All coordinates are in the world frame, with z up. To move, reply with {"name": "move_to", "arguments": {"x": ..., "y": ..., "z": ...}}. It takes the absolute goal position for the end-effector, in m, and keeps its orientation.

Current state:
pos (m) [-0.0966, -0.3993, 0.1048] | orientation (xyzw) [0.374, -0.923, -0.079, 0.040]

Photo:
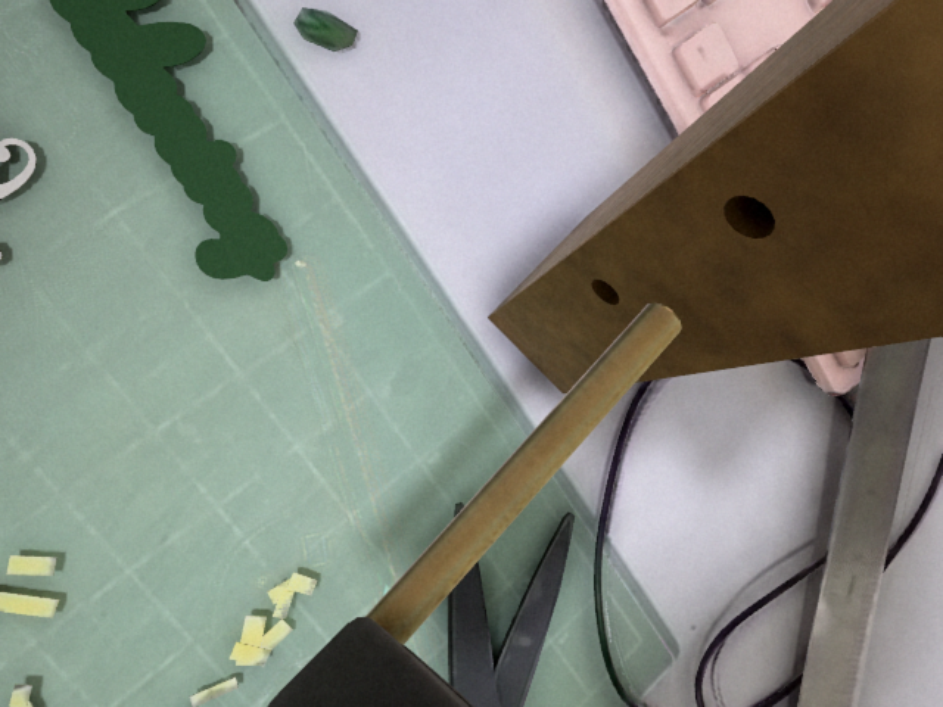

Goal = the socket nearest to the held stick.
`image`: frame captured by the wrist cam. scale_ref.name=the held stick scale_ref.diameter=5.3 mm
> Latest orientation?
[0.374, -0.923, -0.079, 0.040]
